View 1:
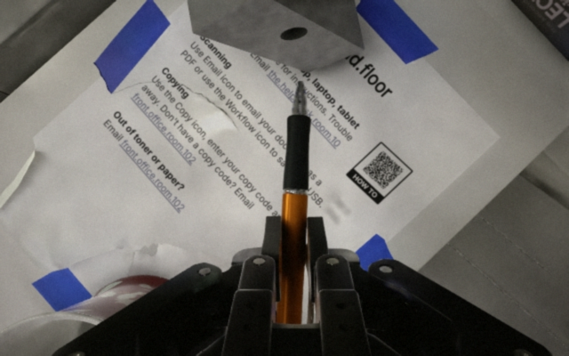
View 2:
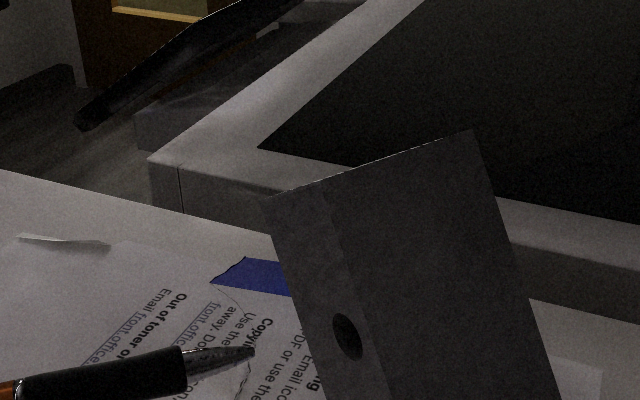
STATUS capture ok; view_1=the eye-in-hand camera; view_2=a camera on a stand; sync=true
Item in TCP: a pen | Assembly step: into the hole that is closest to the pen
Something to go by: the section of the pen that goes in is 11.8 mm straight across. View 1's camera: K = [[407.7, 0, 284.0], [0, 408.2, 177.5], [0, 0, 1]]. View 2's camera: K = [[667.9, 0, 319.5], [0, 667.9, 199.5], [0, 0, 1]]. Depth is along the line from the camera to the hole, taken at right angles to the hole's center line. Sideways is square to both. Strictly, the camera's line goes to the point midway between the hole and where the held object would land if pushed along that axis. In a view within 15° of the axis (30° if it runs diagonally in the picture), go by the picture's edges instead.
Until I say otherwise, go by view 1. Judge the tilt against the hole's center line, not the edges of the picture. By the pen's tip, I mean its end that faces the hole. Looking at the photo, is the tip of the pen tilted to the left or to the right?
To the right.
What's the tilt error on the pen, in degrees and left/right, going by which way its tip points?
13° right
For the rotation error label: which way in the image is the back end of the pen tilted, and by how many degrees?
Left, 13°
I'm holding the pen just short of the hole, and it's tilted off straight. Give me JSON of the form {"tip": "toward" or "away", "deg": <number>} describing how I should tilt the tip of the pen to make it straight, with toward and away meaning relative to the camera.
{"tip": "toward", "deg": 4}
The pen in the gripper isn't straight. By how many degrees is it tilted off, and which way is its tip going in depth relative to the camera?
4°, tip away from the camera
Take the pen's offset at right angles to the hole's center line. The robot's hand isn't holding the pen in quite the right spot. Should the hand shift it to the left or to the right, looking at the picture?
It should shift it to the right.
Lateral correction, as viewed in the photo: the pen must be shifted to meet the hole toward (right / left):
Right
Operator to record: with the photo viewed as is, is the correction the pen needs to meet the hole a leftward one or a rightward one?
Rightward
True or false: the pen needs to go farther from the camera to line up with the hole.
True
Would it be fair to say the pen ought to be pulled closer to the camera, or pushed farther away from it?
pushed
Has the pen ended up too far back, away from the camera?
No
